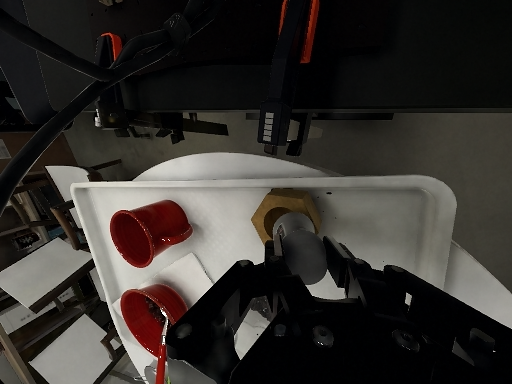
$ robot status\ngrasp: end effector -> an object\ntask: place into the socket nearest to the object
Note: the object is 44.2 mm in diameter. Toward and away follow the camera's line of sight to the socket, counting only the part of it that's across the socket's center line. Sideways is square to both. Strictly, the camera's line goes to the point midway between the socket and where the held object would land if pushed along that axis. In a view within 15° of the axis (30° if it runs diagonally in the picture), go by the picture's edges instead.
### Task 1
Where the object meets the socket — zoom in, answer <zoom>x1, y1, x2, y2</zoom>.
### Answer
<zoom>250, 140, 420, 310</zoom>
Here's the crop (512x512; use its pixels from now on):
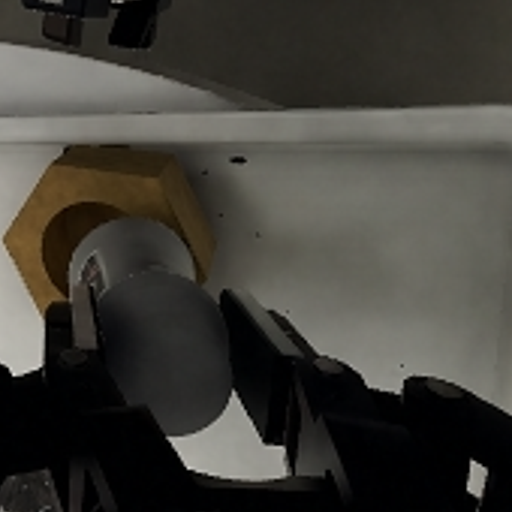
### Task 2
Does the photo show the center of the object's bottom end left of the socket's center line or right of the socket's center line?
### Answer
Right
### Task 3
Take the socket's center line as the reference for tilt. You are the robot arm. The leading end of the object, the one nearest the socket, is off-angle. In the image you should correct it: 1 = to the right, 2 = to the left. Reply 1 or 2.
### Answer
1
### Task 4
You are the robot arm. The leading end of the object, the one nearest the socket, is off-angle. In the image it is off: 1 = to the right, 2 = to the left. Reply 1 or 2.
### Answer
2
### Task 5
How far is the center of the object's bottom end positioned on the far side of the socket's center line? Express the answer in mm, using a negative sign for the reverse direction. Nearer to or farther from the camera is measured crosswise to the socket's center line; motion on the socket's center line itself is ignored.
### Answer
-8
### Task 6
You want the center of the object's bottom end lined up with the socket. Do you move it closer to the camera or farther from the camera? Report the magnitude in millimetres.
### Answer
8 mm farther
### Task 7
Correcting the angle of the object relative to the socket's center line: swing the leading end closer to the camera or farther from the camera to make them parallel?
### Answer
Closer
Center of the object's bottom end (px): (130,276)
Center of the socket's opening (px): (96,258)
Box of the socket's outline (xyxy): [40, 202, 157, 313]
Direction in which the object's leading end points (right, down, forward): [0.04, -0.17, 0.98]
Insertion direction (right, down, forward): [0.41, -0.26, 0.88]
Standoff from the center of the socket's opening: 12 mm
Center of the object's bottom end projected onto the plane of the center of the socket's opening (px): (138,262)
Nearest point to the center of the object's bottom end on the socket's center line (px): (87,272)
